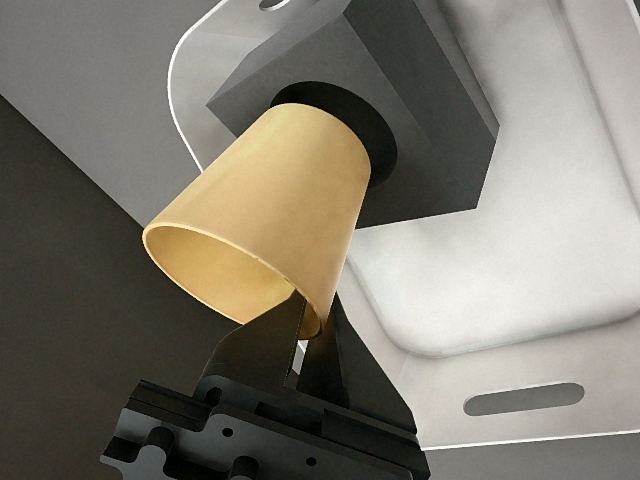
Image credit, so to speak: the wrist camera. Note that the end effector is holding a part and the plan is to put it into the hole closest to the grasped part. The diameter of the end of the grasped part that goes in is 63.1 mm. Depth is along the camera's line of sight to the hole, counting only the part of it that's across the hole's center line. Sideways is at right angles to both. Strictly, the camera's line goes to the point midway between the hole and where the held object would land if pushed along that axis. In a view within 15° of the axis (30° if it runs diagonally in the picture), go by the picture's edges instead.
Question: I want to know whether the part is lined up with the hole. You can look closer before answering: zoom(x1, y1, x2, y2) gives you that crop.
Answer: zoom(180, 0, 480, 300)
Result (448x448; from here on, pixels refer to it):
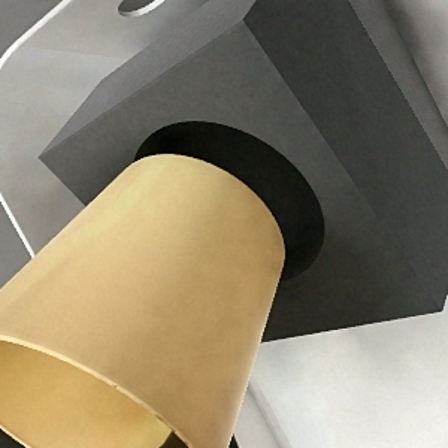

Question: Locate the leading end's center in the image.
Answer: (199, 228)

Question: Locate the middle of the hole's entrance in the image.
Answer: (224, 211)

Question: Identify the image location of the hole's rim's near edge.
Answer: (265, 142)

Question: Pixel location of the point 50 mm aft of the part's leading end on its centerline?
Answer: (125, 351)

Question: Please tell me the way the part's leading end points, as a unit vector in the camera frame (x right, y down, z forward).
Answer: [0.40, -0.77, 0.49]

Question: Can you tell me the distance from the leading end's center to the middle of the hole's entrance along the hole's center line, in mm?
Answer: 7 mm

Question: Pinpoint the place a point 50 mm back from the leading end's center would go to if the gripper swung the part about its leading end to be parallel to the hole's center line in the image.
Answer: (127, 352)

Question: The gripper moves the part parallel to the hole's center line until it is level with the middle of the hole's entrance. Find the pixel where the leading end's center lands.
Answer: (208, 213)

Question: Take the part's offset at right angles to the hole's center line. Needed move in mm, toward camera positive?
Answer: 5 mm

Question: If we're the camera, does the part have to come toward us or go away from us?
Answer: toward us

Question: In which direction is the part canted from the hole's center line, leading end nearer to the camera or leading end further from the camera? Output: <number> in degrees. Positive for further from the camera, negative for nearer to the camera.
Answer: 0

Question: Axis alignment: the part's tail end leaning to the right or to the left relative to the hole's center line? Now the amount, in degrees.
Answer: left, 1 degree

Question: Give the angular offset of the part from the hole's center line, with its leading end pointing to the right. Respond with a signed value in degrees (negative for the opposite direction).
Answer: 1

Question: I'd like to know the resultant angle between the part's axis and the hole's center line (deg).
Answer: 1 degree
